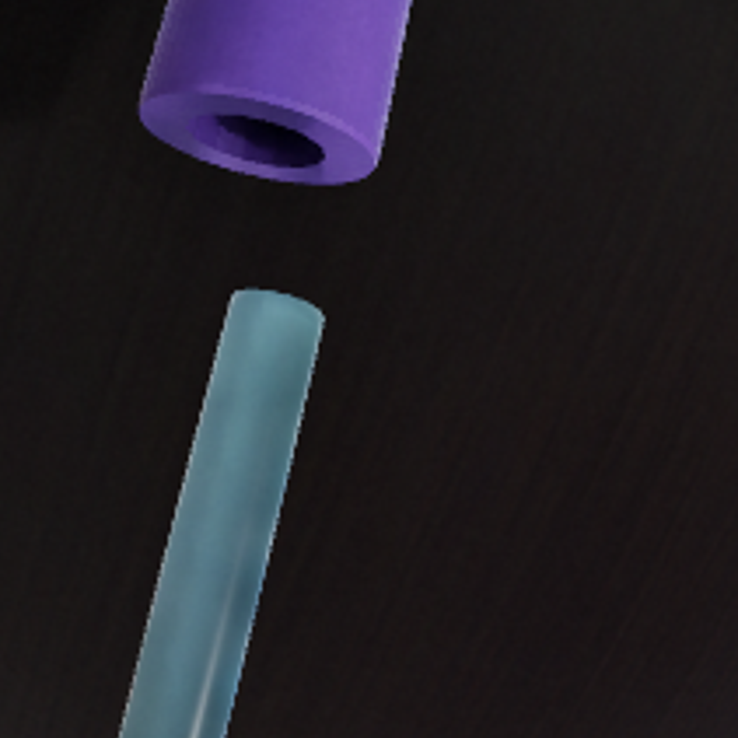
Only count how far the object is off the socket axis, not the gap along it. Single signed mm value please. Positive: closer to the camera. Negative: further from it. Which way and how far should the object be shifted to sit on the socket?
2
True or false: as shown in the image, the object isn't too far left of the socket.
True
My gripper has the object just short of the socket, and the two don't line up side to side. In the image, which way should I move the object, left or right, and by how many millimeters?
Left, 5 mm
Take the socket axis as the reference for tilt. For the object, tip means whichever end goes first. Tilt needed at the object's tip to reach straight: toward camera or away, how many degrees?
Toward, 9°
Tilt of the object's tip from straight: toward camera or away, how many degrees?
Away, 9°
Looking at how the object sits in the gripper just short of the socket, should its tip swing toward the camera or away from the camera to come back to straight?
Its tip should swing 9° toward the camera.
